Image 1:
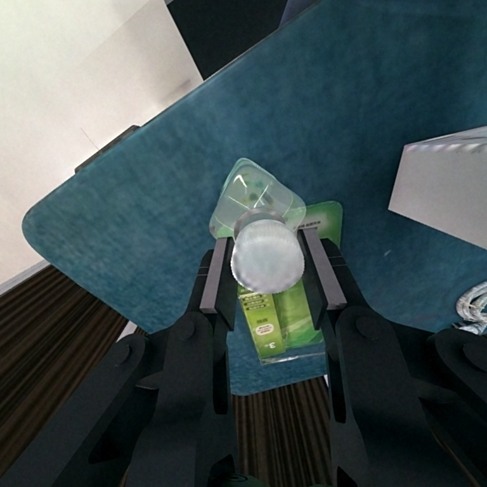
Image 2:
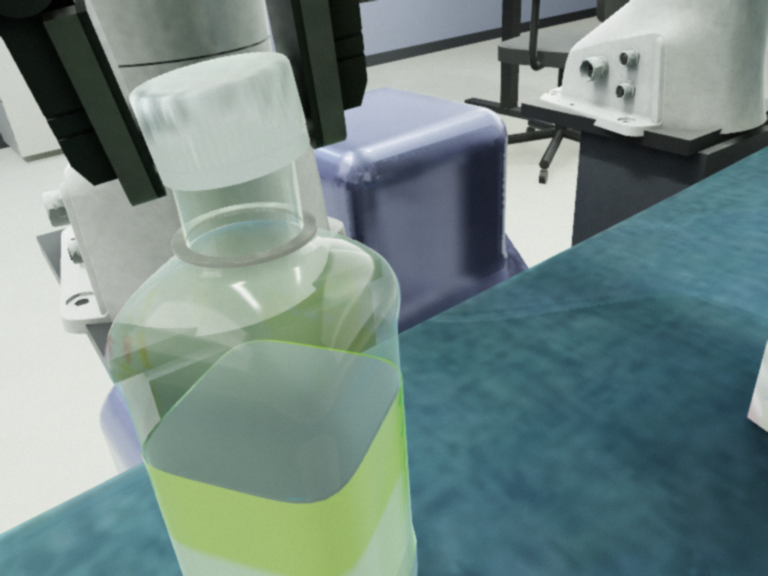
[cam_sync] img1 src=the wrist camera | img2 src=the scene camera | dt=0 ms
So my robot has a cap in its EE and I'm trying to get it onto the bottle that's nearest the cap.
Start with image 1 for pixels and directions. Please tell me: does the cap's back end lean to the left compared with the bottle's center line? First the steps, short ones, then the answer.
Leading end at [265, 247]
10 mm back along its center line: [266, 259]
If it were straight, that would be at [269, 258]
The difference has a component of 2.5 px to the left
At about 2.15 px/mm, that's 2.5 / 2.15 = 1.2 mm
Its back end leans asin(1.2 / 10) = 7° that way, so its leading end points to the right
Answer: Yes
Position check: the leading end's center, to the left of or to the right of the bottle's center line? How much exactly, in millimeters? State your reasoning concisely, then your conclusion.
Leading end at [265, 247], bottle at [260, 233]
Gap along the axis ≈ 16.3 mm
Pushed straight on, it lands at [261, 233]
Its miss has a component of 1.3 px to the right
Scale that way ≈ 1.66 px/mm
Offset = 1.3 / 1.66 = 0.8 mm
Answer: 0.8 mm right
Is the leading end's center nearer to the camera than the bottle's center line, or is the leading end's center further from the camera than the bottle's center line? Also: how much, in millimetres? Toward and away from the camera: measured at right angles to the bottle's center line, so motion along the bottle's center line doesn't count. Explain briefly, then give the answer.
Image 1: leading end at [265, 247], bottle at [260, 233]
Image 2: leading end at [235, 158], bottle at [244, 229]
Let g be the gap along the axis, d the offset away from image 1's camera, and s the offset to the right in image 1
s ≈ 0.8 mm
In image 1 it looks 7.9 mm out along the axis: 0.46 g + 0.89 d - 0.01 s = 7.9
In image 2 it looks 14.9 mm out along the axis: 0.92 g - 0.38 d + 0.09 s = 14.9
Solving: g = 16.3 mm, d = 0.5 mm
Answer: 0.5 mm further
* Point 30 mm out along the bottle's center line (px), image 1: [268, 263]
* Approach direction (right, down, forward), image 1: [-0.03, -0.50, 0.87]
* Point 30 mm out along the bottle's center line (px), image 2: [218, 91]
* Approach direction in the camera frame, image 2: [0.07, 0.87, 0.50]
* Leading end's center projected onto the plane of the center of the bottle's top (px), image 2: [249, 229]
